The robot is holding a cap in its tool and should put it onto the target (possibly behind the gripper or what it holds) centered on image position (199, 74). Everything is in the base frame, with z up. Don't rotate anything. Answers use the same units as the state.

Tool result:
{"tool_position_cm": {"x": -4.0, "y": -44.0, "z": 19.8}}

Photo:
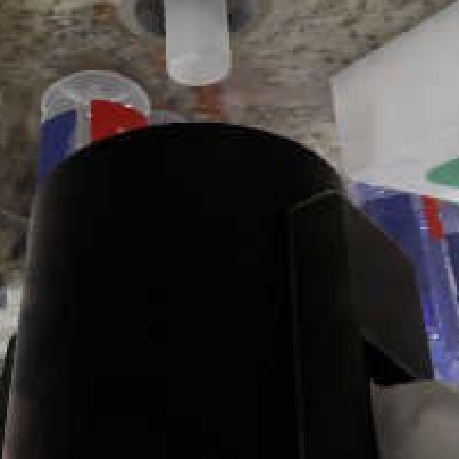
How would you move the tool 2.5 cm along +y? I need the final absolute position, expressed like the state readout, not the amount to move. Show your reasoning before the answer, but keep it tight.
Now at {"x": -4.0, "y": -44.0, "z": 19.8}
Move by {"x": 0.0, "y": 2.5, "z": 0.0}
x: -4.0 + 0.0 = -4.0
y: -44.0 + 2.5 = -41.5
z: 19.8 + 0.0 = 19.8
Answer: {"x": -4.0, "y": -41.5, "z": 19.8}
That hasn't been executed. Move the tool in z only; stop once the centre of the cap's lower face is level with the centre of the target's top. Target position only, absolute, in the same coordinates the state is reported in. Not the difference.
{"x": -4.0, "y": -44.0, "z": 16.9}
